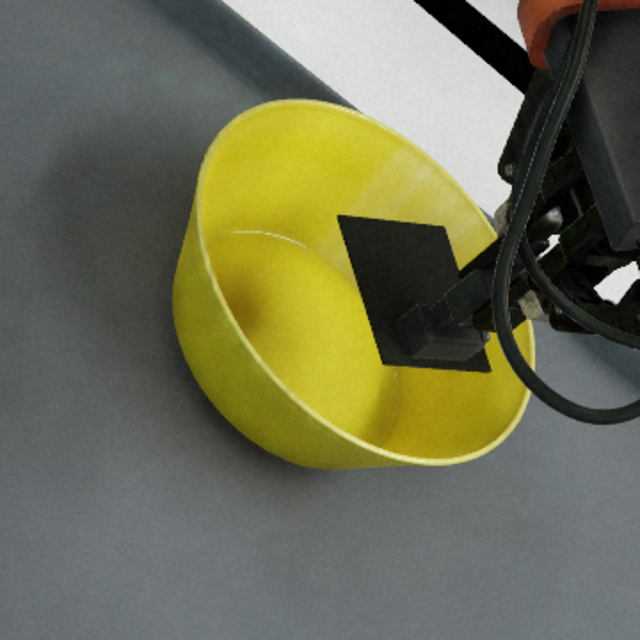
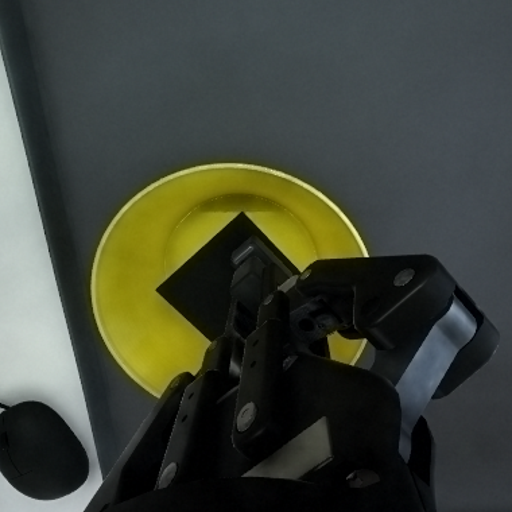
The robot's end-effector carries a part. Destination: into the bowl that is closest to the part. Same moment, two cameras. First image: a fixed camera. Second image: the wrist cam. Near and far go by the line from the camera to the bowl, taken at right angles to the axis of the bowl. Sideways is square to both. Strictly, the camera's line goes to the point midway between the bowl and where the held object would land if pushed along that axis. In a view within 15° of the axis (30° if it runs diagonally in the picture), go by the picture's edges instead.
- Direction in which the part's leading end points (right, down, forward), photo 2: [0.02, -0.28, 0.96]
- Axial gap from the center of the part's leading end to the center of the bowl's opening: 9.1 mm
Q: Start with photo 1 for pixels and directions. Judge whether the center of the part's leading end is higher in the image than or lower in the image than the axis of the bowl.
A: Lower
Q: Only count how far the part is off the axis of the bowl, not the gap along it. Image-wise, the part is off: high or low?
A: Low
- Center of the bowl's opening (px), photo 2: [232, 306]
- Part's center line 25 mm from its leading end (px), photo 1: [449, 266]
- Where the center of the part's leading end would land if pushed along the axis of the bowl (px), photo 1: [399, 305]
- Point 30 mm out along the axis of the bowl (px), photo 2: [227, 332]
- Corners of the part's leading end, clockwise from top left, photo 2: [155, 288], [242, 210], [313, 285], [227, 355]
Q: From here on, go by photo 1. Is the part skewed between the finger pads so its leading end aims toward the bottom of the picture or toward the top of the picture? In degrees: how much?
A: 0 degrees
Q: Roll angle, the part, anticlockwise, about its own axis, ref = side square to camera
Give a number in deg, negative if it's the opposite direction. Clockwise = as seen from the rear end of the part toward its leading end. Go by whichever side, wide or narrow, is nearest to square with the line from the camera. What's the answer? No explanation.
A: -31
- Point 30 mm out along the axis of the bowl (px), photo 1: [413, 240]
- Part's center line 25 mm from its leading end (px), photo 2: [229, 307]
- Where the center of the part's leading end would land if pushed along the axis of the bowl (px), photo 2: [235, 280]
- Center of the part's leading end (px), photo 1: [412, 295]
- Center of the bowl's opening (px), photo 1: [370, 276]
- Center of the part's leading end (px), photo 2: [234, 287]
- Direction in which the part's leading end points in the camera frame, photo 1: [-0.59, 0.50, 0.63]
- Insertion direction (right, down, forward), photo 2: [0.02, -0.29, 0.96]
